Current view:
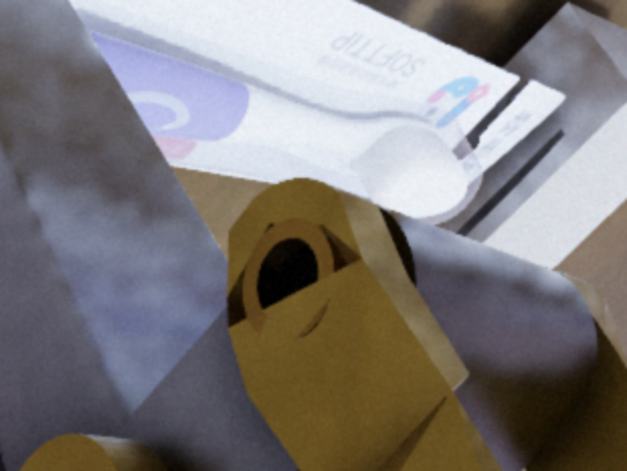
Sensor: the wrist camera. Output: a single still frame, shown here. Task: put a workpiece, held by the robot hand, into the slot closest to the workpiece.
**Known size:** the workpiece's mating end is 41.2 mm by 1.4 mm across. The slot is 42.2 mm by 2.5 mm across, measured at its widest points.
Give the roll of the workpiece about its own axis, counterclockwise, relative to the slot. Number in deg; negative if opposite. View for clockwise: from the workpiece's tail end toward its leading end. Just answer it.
-1
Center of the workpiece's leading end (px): (504, 152)

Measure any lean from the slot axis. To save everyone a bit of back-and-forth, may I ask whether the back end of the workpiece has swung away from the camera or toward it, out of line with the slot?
Toward
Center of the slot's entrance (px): (503, 192)
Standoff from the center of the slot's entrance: 3.4 mm
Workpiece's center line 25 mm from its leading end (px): (458, 137)

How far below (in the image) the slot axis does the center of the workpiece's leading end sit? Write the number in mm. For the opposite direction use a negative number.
-8.9

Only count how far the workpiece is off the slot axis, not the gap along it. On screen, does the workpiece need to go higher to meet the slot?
No
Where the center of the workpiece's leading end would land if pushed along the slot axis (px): (512, 154)
